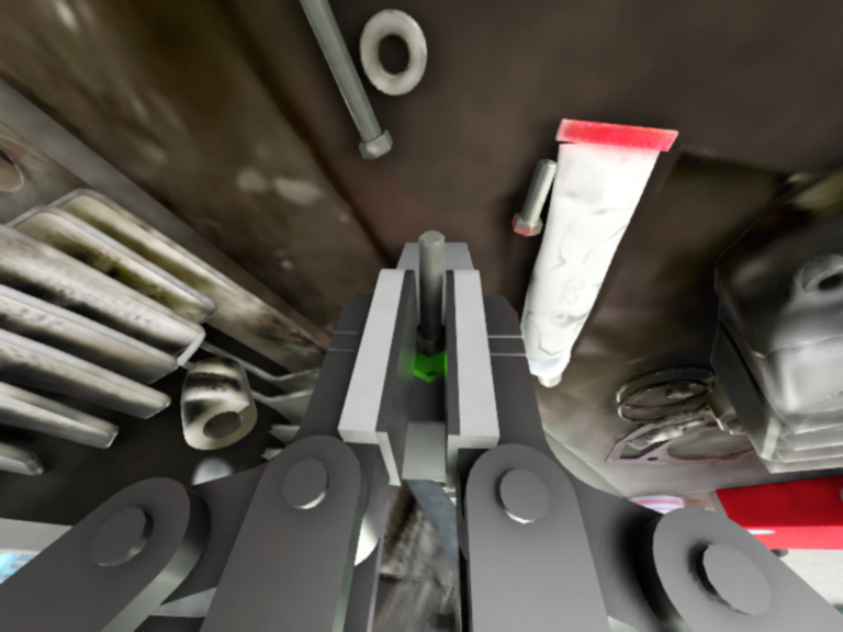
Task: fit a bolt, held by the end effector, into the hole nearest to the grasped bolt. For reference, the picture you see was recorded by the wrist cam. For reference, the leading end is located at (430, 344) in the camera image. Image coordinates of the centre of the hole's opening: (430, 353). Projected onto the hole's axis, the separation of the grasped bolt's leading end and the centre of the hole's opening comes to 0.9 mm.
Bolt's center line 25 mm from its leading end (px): (429, 259)
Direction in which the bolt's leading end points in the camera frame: [0.03, 0.74, 0.67]
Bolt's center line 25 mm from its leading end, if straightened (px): (427, 265)
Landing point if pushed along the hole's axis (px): (430, 347)
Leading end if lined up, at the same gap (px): (430, 351)
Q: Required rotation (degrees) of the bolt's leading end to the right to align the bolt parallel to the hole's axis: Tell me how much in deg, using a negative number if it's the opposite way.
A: 1
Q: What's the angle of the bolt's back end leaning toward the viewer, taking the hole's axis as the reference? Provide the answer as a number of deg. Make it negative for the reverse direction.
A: -5
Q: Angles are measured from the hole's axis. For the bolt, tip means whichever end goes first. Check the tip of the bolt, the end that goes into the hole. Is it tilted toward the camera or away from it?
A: Toward the camera
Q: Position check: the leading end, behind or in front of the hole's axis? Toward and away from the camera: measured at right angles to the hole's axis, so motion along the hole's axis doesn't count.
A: Behind
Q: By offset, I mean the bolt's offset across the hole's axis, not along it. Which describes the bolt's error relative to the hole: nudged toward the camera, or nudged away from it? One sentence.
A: It's nudged away from the camera.
